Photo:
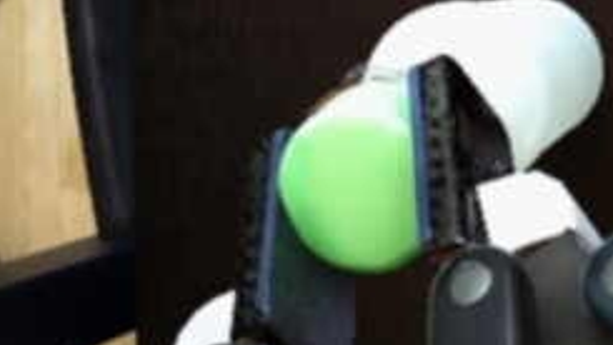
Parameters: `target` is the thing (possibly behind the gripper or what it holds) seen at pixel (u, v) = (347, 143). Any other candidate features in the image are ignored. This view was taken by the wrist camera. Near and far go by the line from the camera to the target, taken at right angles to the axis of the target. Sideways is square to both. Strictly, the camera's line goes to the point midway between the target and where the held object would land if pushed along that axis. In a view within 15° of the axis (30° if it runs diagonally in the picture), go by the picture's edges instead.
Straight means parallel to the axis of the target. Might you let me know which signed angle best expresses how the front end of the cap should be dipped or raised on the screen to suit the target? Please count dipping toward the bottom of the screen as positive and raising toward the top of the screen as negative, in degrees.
+9°

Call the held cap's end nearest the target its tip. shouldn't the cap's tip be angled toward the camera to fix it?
yes

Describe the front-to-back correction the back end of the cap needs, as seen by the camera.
Leaning away from the camera

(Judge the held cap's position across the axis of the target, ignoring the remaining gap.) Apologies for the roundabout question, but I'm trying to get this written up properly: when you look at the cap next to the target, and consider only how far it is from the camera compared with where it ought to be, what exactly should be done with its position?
Move it farther from the camera

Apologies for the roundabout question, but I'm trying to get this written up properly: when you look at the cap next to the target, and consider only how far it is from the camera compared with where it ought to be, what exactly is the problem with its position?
It's too close to the camera
